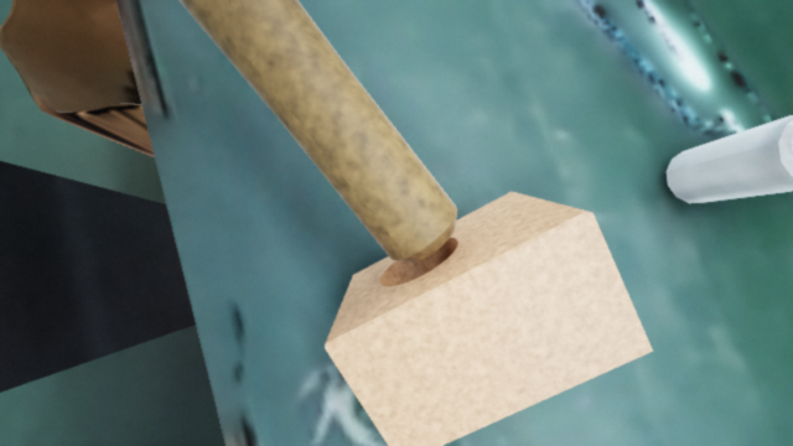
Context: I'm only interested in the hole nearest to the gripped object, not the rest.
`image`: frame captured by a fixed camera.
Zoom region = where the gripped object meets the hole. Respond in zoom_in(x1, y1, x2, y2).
zoom_in(190, 0, 610, 420)
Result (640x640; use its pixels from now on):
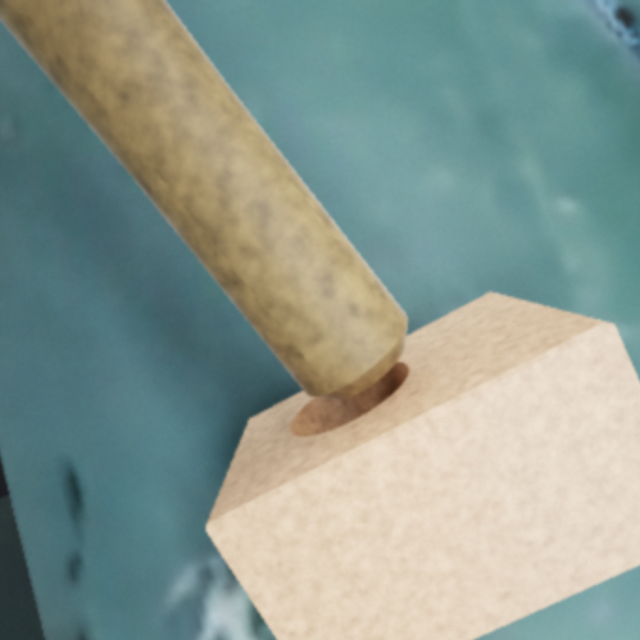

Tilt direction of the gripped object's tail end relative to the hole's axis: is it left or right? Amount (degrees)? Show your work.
Leading end at (366, 367)
50 mm back along its center line: (134, 77)
If it were straight, that would be at (194, 51)
The difference has a component of 64.4 px left
At about 7.64 px/mm, that's 64.4 / 7.64 = 8.4 mm
Its tail end leans asin(8.4 / 50) = 10° that way, so its leading end points right
Final answer: left, 10 degrees

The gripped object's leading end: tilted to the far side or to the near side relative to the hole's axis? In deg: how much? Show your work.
If it were straight, the gripped object would be seen about 75° from end-on
It's seen about 70° from end-on
Its tail end leans 75 - 70 = 5° to the near side, so its leading end points to the far side
Final answer: far side, 5 degrees

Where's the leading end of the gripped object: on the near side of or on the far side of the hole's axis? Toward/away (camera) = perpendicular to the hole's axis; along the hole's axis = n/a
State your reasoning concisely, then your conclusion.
Leading end at (366, 367), hole at (348, 396)
Gap along the axis ≈ 4.0 mm
Pushed straight in, it lands at (378, 389)
Its miss has a component of 8.4 px to the near side
Scale that way ≈ 1.96 px/mm
Offset = 8.4 / 1.96 = 4.3 mm
Final answer: near side
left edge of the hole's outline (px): (289, 428)
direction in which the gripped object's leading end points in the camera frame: [0.62, 0.75, 0.24]
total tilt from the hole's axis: 11 degrees
